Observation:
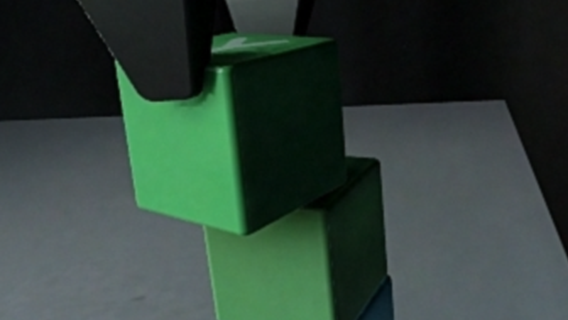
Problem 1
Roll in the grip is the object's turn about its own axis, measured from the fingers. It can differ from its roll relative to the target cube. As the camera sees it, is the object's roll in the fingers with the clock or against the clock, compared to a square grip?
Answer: with the clock
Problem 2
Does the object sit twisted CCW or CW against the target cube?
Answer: It sits twisted 13° CW.
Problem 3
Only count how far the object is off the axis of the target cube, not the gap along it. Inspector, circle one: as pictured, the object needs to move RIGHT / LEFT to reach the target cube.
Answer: Right
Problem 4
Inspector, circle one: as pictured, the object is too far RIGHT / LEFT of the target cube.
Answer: Left
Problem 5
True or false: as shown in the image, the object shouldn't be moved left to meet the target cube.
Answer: True
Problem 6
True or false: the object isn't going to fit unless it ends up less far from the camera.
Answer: False
